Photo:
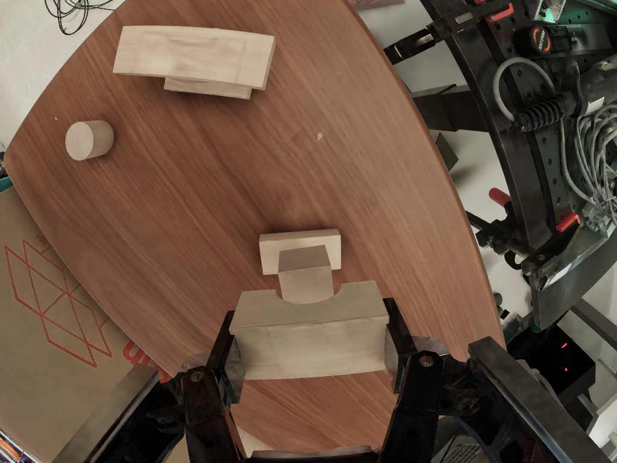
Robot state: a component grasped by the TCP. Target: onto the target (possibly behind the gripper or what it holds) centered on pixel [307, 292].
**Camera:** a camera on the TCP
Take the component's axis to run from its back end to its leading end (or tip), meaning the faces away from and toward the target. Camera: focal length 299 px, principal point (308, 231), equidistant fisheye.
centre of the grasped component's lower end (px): (310, 312)
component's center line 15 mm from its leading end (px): (311, 331)
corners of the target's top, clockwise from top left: (276, 272), (331, 264), (336, 310), (286, 317)
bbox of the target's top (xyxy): [276, 264, 336, 317]
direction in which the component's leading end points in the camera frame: [0.00, -0.33, 0.94]
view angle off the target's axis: 32°
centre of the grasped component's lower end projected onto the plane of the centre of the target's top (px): (307, 284)
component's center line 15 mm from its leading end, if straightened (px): (313, 332)
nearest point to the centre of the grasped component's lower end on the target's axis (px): (310, 320)

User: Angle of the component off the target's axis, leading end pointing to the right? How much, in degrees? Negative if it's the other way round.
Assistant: +3

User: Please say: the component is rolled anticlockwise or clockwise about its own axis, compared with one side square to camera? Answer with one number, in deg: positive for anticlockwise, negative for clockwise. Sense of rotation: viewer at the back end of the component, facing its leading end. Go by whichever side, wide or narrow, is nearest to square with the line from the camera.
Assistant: +4

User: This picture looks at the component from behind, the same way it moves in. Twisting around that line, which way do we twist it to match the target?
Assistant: Counterclockwise.

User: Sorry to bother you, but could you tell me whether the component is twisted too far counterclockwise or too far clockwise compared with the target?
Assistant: Clockwise

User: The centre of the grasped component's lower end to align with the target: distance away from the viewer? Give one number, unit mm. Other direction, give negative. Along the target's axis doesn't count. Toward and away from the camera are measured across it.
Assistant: +5.1

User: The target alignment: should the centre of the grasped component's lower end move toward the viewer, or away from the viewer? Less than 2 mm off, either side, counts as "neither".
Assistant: away
